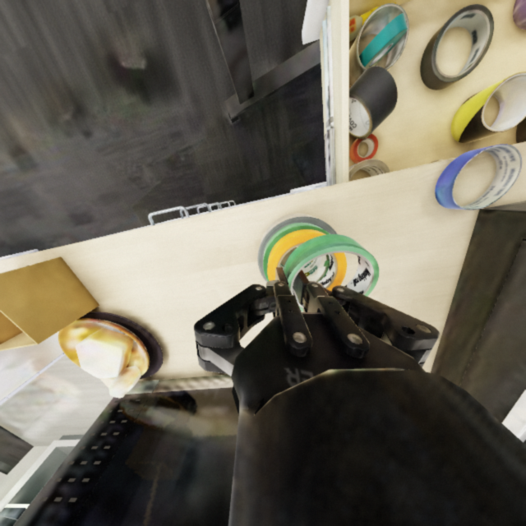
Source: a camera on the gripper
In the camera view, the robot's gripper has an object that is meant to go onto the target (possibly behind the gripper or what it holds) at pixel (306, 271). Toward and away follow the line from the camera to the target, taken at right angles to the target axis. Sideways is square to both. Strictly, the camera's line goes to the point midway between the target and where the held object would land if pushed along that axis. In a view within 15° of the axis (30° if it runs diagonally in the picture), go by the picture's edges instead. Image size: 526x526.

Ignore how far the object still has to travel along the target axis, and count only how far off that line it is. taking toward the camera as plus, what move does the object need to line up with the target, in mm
-6.9 mm
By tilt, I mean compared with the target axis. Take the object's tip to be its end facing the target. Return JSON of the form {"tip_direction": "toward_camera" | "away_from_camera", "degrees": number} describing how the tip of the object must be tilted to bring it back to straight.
{"tip_direction": "away_from_camera", "degrees": 10}
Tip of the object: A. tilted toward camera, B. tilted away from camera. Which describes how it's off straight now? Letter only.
A
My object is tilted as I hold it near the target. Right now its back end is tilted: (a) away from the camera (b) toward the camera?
a
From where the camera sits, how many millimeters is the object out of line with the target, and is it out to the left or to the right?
17.3 mm, to the right
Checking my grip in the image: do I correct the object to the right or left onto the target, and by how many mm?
Left, 17.3 mm
